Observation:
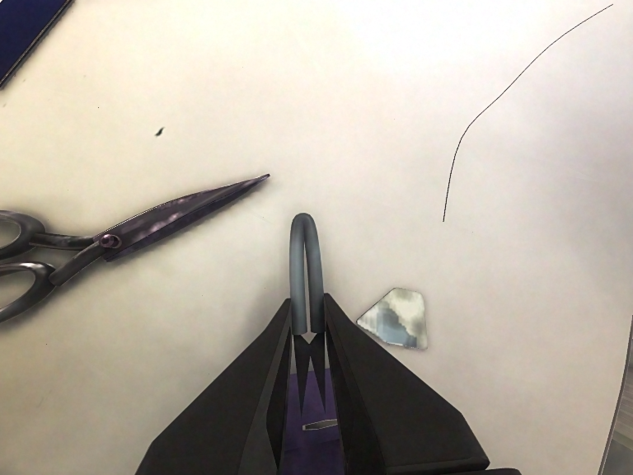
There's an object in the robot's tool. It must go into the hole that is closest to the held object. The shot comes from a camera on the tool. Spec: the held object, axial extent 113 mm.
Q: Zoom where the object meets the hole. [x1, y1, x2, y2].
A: [230, 290, 400, 460]
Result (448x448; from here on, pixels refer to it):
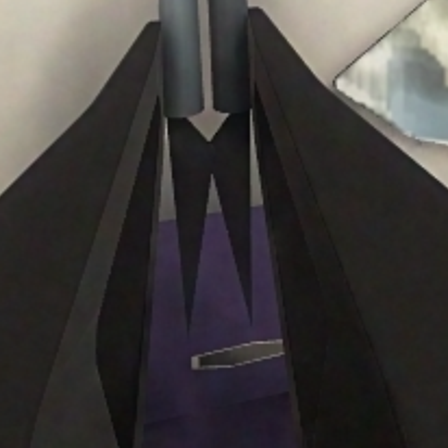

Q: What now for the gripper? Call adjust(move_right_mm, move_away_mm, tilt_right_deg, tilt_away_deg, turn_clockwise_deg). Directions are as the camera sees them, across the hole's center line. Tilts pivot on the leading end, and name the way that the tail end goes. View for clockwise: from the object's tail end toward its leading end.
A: adjust(4.3, -2.4, 0, -2, 0)

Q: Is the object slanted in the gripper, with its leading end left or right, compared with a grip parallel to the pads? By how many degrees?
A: 1 degree right

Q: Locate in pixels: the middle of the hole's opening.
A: (243, 354)

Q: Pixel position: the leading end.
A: (220, 331)

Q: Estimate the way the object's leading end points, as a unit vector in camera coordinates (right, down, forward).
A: [0.06, 0.98, -0.18]

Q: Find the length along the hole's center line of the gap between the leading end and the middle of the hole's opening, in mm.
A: 2.6

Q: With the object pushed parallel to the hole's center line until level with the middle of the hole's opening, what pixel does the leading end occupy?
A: (221, 346)
